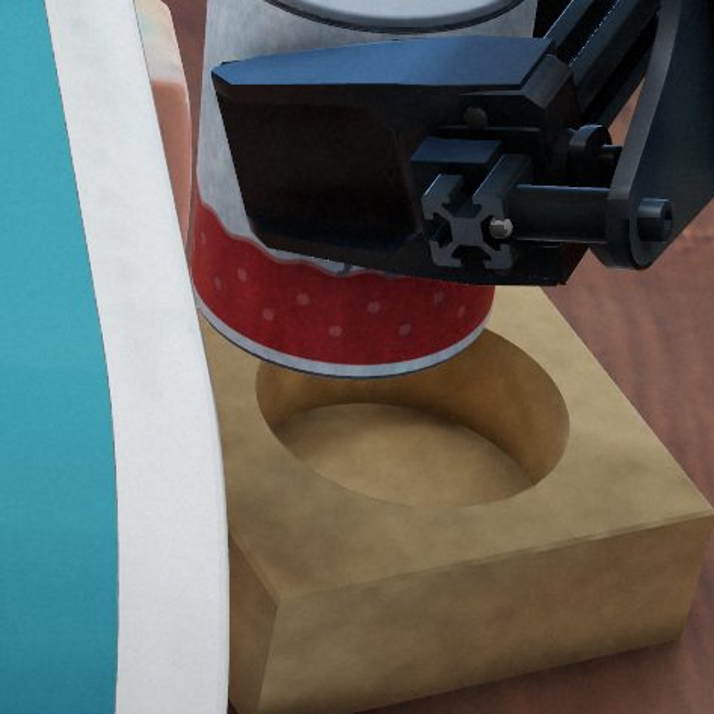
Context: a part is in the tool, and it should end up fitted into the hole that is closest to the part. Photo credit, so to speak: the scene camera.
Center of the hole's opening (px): (413, 403)
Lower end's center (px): (341, 292)
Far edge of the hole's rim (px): (431, 310)
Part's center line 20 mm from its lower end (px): (353, 177)
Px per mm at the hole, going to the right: 6.4
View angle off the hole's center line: 52°
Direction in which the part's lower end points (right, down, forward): [-0.11, 0.78, 0.61]
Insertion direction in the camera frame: [-0.18, 0.76, 0.63]
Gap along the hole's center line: 35 mm
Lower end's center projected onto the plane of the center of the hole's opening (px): (304, 476)
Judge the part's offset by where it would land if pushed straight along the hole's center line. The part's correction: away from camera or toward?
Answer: Away from the camera.
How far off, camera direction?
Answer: 23 mm too close to the camera.
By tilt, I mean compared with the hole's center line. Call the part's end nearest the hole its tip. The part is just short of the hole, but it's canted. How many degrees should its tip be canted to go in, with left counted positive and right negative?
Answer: +4°
